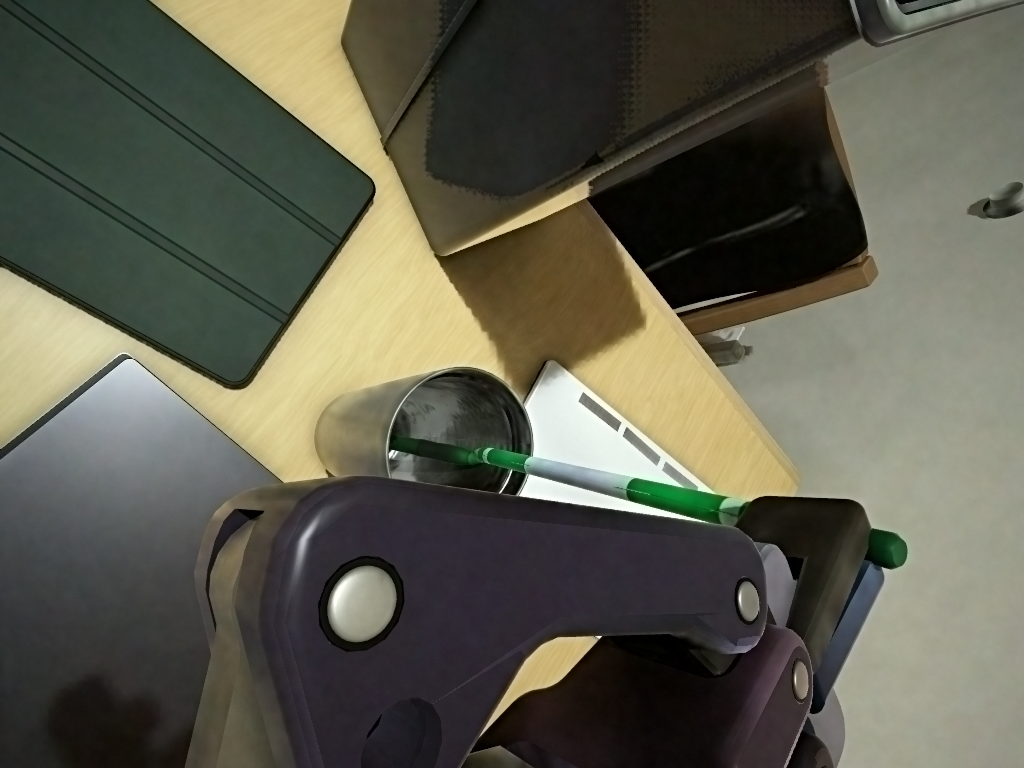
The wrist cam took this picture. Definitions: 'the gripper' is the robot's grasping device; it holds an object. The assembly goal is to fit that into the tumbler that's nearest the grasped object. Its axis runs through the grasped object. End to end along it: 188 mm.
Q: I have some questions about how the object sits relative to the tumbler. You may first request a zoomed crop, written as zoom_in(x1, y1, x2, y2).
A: zoom_in(320, 370, 580, 630)
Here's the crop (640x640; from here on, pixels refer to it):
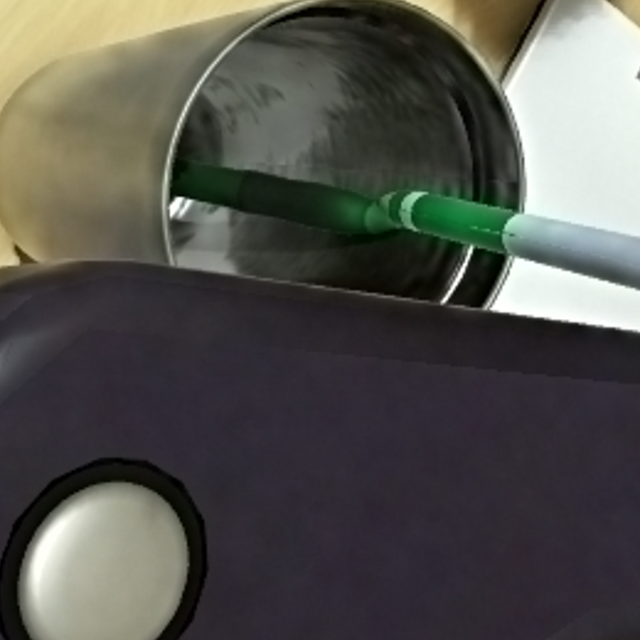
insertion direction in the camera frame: [-0.51, 0.04, 0.86]
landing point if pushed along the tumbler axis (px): (374, 201)
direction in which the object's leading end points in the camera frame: [-0.47, 0.02, 0.88]
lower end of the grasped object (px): (379, 201)
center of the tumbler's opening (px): (357, 193)
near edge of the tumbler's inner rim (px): (171, 167)
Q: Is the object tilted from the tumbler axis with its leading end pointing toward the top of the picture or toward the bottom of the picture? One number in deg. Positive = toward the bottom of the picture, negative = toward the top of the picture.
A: -2.1
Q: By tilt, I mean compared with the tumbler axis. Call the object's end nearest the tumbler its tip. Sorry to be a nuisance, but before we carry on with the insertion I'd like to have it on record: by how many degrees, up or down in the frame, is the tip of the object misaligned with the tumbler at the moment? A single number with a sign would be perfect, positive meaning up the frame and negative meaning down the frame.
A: +2.1°
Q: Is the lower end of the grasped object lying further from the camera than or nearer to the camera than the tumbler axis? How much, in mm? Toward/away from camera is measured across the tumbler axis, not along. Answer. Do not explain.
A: further, 4 mm
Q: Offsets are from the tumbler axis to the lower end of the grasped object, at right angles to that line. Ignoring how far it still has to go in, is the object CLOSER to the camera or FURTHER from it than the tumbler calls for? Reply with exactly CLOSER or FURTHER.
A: FURTHER
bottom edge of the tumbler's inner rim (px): (328, 391)
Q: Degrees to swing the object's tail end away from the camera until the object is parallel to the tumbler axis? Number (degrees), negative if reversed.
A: 2.6
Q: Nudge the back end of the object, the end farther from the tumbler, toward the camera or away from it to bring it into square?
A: Away from it
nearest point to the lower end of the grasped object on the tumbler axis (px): (362, 194)
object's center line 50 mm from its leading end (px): (502, 231)
